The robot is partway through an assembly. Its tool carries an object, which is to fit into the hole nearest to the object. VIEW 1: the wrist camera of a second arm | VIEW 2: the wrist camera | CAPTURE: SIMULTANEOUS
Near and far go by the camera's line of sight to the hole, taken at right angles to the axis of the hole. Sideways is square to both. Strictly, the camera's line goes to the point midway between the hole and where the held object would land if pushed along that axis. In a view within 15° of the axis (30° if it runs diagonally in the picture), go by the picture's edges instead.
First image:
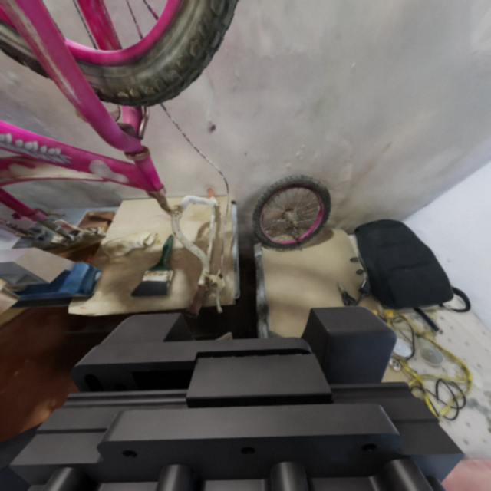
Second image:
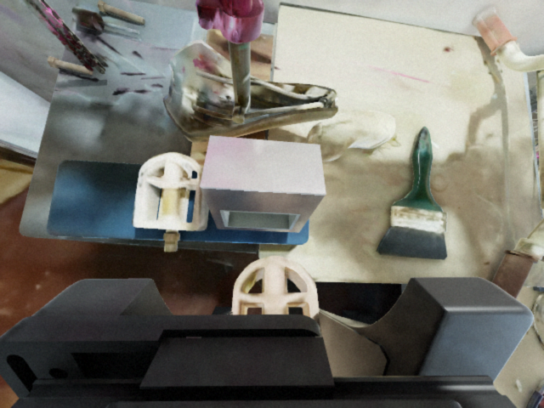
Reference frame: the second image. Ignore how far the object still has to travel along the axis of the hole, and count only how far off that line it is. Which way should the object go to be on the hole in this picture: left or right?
left
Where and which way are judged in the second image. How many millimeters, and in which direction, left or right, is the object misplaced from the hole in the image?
13.5 mm, right
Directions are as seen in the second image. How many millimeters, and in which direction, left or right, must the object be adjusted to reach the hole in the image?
13.5 mm, left
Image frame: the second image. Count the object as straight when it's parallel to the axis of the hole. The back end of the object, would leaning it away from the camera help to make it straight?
Yes
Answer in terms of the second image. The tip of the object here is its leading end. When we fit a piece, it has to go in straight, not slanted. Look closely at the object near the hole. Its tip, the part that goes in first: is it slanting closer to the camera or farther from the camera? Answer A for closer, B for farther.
B
